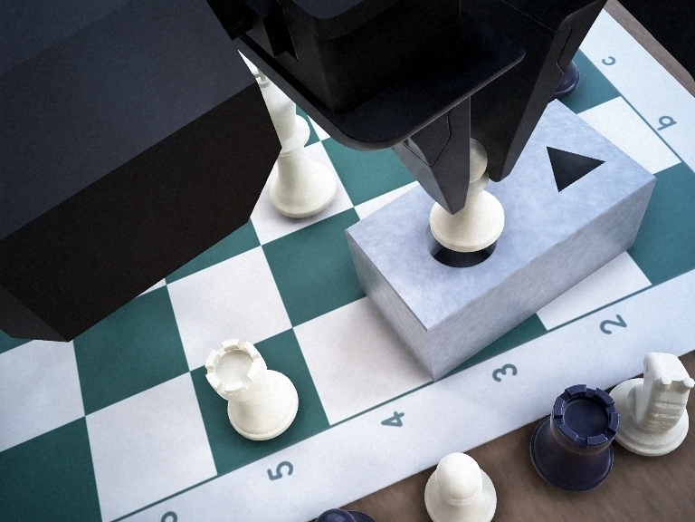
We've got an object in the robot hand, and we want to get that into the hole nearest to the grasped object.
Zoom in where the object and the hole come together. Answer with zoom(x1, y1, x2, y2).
zoom(390, 170, 530, 310)
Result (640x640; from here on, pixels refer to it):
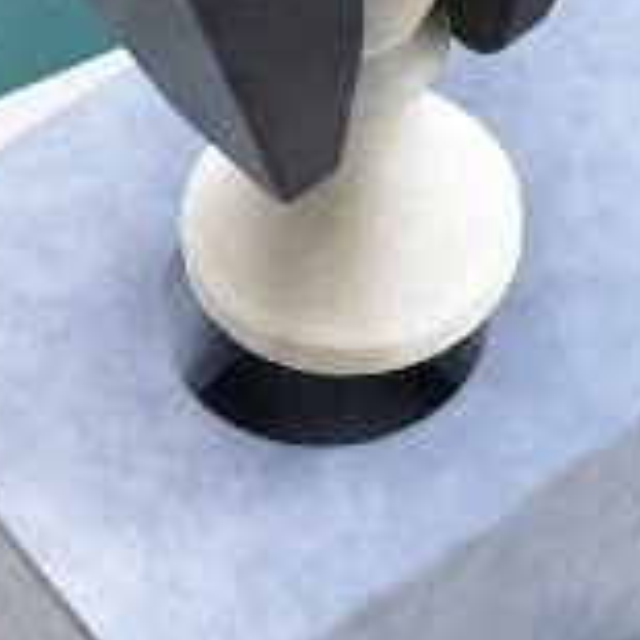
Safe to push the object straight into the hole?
No. Move the object 1.8 mm to the left and 1.8 mm away from the viewer. Then guide it straight in.
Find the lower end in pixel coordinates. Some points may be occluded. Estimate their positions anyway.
x=350, y=244
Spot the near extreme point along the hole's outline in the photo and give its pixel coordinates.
x=327, y=447
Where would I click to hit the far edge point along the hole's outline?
x=320, y=170
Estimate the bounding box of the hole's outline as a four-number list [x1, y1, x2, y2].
[158, 170, 492, 446]
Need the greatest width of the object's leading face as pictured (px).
336
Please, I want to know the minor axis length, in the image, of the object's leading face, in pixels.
269
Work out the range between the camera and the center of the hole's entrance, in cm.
20.0 cm
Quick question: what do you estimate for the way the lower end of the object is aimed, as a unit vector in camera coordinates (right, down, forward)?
[0.18, 0.54, 0.82]
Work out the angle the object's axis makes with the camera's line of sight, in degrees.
35.9
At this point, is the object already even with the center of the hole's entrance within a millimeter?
No
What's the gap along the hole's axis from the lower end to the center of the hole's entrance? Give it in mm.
9.4 mm
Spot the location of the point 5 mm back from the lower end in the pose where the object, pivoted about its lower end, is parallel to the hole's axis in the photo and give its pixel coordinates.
x=349, y=196
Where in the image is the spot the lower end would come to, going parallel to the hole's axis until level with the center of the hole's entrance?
x=352, y=327
